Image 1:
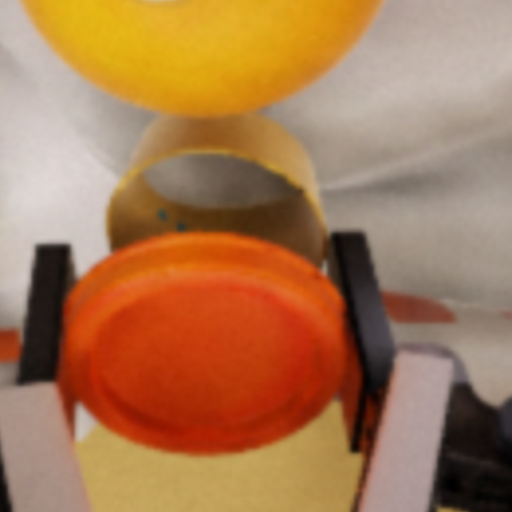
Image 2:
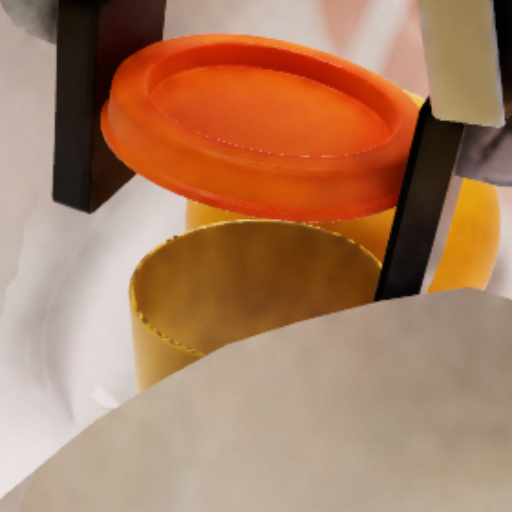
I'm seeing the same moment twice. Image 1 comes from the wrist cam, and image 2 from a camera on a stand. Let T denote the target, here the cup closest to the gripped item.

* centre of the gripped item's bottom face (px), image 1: (205, 340)
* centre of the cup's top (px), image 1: (216, 240)
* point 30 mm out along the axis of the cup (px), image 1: (200, 345)
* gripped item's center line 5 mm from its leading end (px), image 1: (205, 360)
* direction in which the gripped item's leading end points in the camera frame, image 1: [-0.04, -0.62, 0.79]
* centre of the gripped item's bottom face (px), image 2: (268, 137)
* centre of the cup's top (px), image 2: (263, 281)
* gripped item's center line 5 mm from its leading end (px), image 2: (272, 109)
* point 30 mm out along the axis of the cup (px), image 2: (265, 124)
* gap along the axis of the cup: 28 mm
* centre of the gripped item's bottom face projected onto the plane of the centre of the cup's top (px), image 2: (266, 284)
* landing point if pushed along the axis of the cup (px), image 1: (219, 242)

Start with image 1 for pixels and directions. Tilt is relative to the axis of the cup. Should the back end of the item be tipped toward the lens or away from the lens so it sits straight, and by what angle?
Away from the lens, 1.8°

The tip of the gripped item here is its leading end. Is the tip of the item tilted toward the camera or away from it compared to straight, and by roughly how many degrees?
Away from the camera, 1.8°

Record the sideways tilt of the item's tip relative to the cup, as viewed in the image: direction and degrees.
Left, 6.6°

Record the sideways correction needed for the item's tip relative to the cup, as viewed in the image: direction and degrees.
Right, 6.6°

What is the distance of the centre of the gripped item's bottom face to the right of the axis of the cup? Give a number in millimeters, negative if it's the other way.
1

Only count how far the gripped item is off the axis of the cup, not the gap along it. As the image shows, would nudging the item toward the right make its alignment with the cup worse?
Yes

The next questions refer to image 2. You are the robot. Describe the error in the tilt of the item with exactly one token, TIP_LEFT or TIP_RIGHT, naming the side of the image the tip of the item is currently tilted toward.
TIP_LEFT
